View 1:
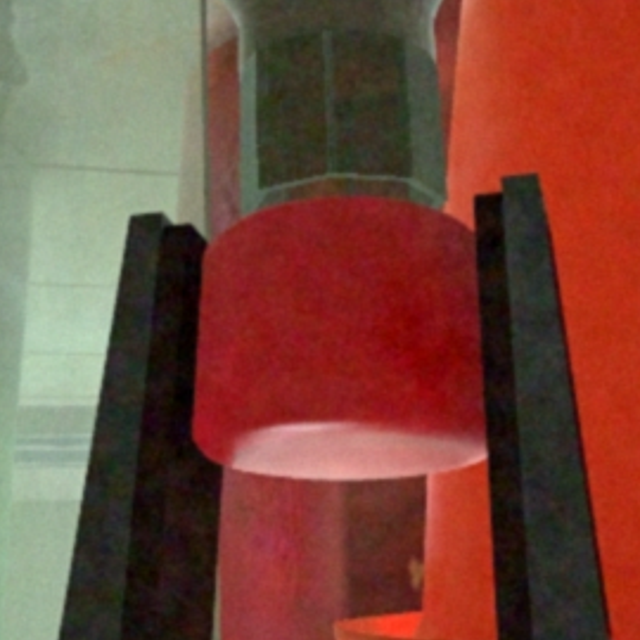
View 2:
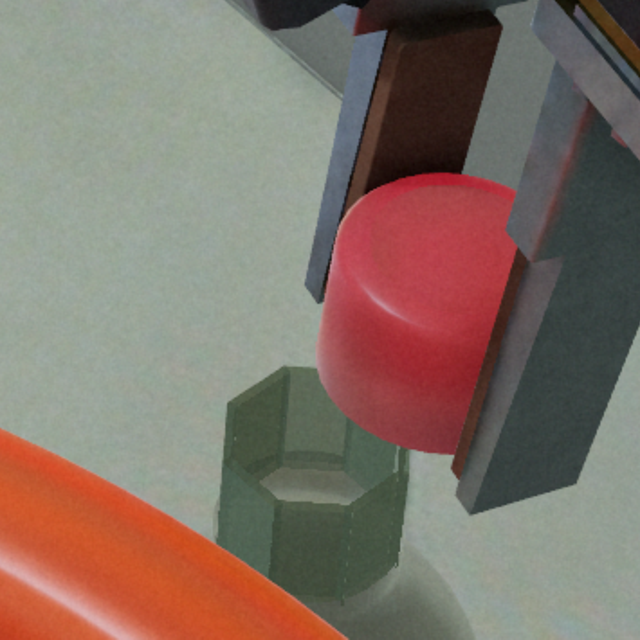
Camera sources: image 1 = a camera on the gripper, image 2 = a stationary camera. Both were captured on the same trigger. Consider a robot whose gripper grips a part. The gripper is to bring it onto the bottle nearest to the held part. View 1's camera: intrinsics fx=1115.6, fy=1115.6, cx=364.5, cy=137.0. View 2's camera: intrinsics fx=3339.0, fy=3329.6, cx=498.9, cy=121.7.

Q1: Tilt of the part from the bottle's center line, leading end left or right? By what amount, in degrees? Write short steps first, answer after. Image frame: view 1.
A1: Leading end at x=348, y=246
20 mm back along its center line: x=348, y=429
If it were straight, that would be at x=356, y=432
The difference has a component of 7.5 px left
At about 9.74 px/mm, that's 7.5 / 9.74 = 0.8 mm
Its tail end leans asin(0.8 / 20) = 2° that way, so its leading end points right
Answer: 2° right
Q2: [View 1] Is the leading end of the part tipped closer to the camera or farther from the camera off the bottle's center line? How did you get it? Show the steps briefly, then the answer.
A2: If it were straight, the part would be seen about 73° from end-on
It's seen about 69° from end-on
Its tail end leans 73 - 69 = 4° closer to the camera, so its leading end points farther from the camera
Answer: farther
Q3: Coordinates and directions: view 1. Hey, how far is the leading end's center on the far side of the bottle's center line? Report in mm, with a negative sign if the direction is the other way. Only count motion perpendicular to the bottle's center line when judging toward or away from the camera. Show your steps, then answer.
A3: View 1: leading end at x=348, y=246, bottle at x=343, y=208
View 2: leading end at x=433, y=375, bottle at x=317, y=438
Let g be the gap along the axis, d the offset away from view 1's camera, and s the offset to the right in view 1
s ≈ 0.3 mm
In view 1 it looks 4.2 mm out along the axis: 0.95 g + 0.32 d = 4.2
In view 2 it looks 14.2 mm across the axis (right is positive): -0.94 d + 0.33 s = 14.2
Solving: g = 9.5 mm, d = -15.0 mm
Answer: -15.0
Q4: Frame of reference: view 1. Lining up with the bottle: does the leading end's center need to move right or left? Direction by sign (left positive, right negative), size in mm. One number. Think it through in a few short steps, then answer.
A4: Leading end at x=348, y=246, bottle at x=343, y=208
Gap along the axis ≈ 9.4 mm
Pushed straight on, it lands at x=344, y=166
Its miss has a component of 2.7 px right
Scale that way ≈ 8.38 px/mm
Offset = 2.7 / 8.38 = 0.3 mm
Answer: 0.3
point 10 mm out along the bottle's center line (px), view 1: x=347, y=285
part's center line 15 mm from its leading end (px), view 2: x=451, y=293
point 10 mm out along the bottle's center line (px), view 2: x=322, y=388
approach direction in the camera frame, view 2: [-0.10, 0.71, 0.70]
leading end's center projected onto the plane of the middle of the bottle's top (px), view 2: x=427, y=421
